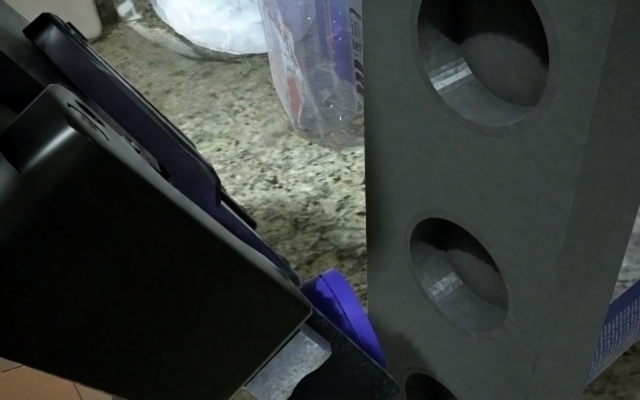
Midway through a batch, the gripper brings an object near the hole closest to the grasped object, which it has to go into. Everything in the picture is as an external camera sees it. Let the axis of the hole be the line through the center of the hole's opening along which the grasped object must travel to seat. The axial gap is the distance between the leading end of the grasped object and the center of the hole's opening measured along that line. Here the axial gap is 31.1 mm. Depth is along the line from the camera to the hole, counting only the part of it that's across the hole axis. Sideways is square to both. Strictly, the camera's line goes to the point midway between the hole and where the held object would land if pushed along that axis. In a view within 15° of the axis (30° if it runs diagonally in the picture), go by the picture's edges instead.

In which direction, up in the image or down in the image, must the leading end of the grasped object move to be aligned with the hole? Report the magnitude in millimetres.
down, 4.5 mm

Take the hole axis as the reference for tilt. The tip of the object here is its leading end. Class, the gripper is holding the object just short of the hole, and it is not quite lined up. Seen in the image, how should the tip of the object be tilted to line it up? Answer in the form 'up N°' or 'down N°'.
up 7°

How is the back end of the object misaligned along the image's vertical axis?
Tilted up

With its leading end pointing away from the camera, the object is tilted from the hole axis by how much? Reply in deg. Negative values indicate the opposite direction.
-17

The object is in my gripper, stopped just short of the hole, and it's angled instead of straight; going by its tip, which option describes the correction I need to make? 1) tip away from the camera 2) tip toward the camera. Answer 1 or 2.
1

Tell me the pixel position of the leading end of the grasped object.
[358, 320]

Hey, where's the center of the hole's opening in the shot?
[455, 275]

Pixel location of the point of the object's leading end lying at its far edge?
[353, 327]

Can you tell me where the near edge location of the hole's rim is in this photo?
[489, 253]

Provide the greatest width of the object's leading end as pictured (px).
119 px

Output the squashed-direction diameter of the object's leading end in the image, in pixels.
17 px

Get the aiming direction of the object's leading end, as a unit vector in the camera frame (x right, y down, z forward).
[0.89, -0.42, 0.17]

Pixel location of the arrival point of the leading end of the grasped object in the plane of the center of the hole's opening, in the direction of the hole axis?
[444, 263]
